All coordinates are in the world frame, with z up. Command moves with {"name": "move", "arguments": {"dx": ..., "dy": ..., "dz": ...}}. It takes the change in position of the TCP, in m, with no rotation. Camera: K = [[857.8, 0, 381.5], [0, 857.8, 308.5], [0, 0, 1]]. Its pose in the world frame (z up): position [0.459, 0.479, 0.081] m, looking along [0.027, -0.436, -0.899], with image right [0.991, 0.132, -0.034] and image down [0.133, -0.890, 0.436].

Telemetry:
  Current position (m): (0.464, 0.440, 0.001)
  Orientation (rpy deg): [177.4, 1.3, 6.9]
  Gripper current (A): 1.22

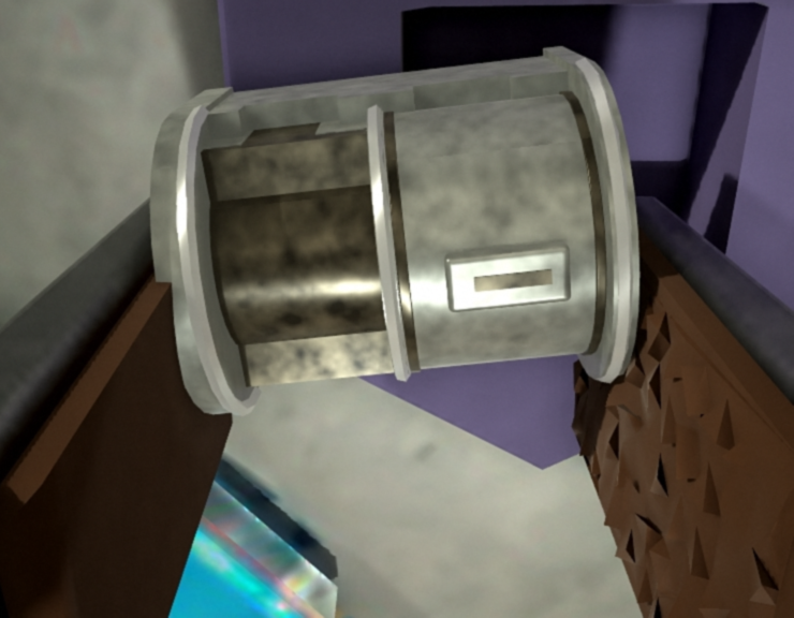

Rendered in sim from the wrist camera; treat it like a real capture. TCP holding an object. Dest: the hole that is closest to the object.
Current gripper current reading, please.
1.22 A
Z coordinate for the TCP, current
0.001 m
